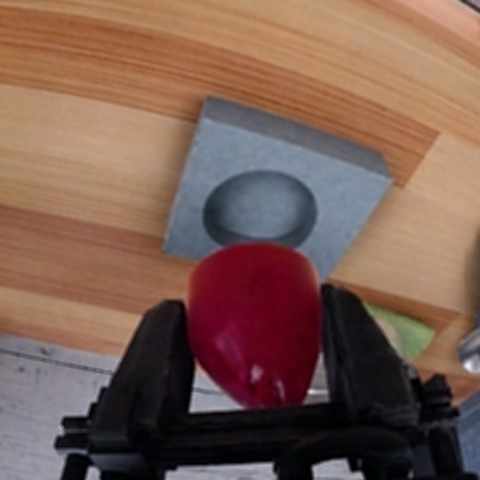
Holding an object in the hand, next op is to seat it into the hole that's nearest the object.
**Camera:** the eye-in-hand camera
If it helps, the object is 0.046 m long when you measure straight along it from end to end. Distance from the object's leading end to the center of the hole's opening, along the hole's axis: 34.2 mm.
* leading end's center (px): (253, 287)
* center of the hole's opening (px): (260, 217)
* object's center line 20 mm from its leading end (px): (255, 340)
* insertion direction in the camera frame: [0.00, -0.77, 0.63]
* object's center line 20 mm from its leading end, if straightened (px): (254, 338)
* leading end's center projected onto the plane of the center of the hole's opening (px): (251, 219)
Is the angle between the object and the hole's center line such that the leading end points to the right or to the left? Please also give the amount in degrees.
1° left
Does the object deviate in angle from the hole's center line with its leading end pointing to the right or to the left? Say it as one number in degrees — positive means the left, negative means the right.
1
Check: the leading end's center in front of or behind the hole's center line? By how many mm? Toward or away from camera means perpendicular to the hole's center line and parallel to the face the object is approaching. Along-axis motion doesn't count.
1 mm behind
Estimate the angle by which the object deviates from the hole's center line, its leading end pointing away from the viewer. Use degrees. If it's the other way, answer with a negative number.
-3
